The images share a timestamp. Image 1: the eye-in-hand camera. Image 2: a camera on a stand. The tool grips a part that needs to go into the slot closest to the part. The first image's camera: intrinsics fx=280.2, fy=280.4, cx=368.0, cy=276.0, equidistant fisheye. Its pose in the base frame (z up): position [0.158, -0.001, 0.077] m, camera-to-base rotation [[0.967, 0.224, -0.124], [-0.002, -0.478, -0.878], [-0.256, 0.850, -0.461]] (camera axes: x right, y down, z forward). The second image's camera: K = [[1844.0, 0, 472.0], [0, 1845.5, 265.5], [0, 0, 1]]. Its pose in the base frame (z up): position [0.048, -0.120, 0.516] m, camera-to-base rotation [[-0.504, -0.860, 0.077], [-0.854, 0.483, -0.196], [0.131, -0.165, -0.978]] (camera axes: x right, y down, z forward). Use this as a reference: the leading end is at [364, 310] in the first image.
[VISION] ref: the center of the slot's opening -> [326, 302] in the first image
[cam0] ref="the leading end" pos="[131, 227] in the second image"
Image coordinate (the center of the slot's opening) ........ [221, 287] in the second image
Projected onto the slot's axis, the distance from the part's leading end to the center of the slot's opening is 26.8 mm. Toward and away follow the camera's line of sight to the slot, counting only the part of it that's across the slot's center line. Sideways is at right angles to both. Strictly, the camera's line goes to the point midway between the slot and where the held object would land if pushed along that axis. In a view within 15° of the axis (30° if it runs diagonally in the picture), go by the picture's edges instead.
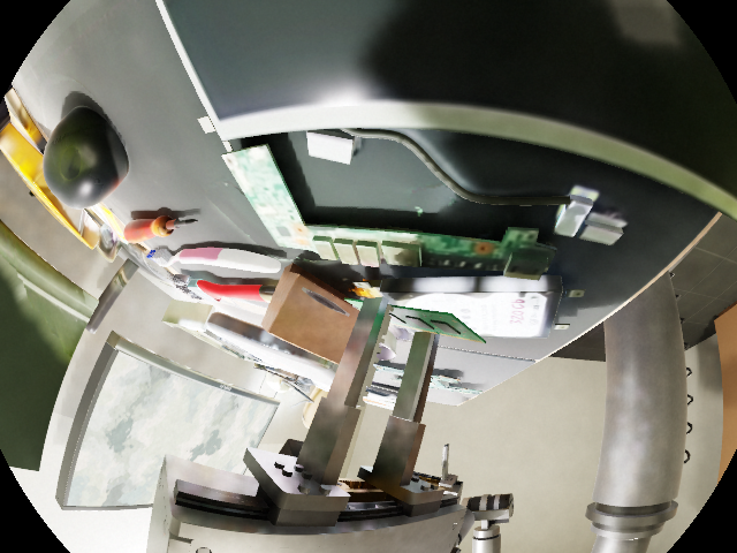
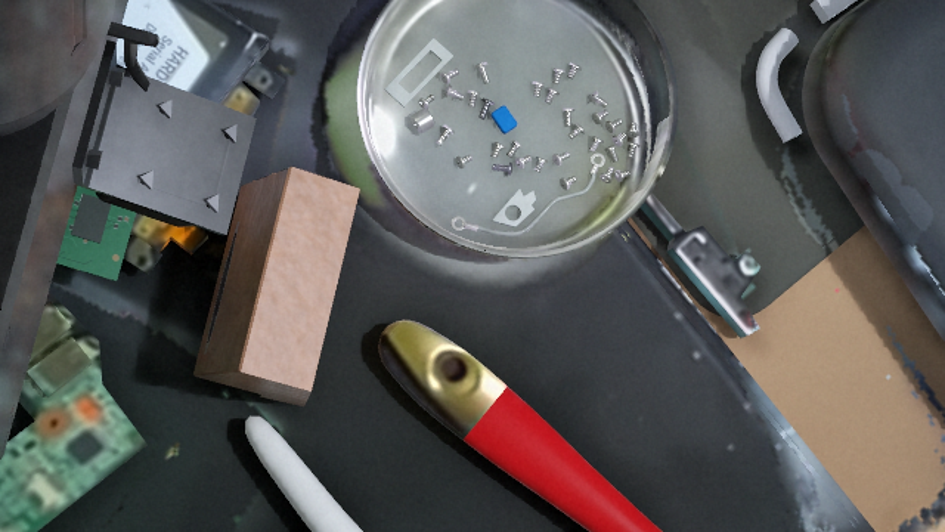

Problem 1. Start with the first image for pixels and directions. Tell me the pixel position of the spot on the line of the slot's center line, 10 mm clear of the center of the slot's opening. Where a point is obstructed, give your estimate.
[333, 305]

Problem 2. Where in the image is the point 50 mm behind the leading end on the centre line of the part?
[435, 323]

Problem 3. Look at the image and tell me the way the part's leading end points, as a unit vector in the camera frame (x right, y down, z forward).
[-0.60, -0.02, 0.80]

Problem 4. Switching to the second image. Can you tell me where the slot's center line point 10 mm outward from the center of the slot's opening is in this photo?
[187, 277]

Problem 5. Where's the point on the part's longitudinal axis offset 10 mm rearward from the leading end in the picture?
[95, 216]

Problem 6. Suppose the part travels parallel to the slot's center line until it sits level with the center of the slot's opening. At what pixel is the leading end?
[224, 255]

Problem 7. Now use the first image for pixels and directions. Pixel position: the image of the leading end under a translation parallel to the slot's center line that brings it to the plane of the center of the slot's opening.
[341, 302]

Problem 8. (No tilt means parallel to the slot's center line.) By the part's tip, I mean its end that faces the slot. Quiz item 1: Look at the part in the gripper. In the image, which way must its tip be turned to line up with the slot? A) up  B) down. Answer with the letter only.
A

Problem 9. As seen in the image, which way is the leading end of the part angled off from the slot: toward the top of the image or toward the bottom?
bottom

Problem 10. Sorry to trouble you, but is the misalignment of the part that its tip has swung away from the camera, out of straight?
No

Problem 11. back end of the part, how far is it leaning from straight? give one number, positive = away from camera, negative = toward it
+2°

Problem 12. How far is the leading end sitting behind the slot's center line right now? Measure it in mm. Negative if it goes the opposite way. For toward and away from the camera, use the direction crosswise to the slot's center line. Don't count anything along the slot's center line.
9.9

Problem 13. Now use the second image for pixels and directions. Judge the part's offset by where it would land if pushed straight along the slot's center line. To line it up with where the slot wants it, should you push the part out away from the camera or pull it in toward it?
Pull in

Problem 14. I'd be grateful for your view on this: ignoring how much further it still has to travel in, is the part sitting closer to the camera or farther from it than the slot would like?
farther

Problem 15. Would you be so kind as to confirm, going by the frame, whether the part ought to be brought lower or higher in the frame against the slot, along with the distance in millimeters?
Lower, 8.4 mm

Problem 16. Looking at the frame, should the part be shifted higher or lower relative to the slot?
Lower
